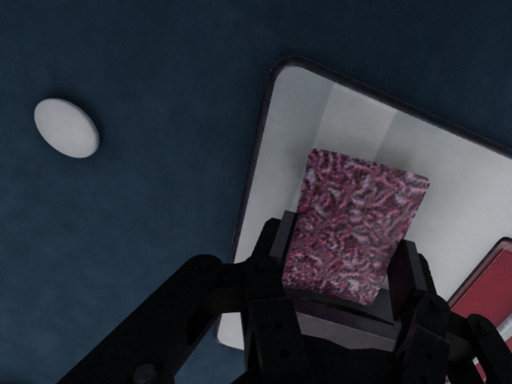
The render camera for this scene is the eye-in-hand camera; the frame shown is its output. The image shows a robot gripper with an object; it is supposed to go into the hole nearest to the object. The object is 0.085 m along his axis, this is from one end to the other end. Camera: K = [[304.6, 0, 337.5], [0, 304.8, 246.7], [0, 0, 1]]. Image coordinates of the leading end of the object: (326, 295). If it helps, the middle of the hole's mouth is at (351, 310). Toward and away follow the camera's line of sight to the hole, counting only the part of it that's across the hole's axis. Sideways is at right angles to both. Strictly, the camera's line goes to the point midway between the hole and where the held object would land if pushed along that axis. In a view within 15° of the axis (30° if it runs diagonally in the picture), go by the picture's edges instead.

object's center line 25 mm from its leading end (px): (337, 264)
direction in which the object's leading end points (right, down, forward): [-0.26, 0.77, 0.58]
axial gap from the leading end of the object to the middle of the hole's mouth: 3.3 mm
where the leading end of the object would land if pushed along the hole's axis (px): (324, 299)
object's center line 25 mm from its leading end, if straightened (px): (341, 264)
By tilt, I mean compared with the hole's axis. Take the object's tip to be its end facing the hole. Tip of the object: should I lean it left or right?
Left.
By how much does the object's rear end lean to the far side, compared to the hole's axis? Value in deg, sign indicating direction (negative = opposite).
-4
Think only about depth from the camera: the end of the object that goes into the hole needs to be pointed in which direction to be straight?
Toward the camera
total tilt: 6°
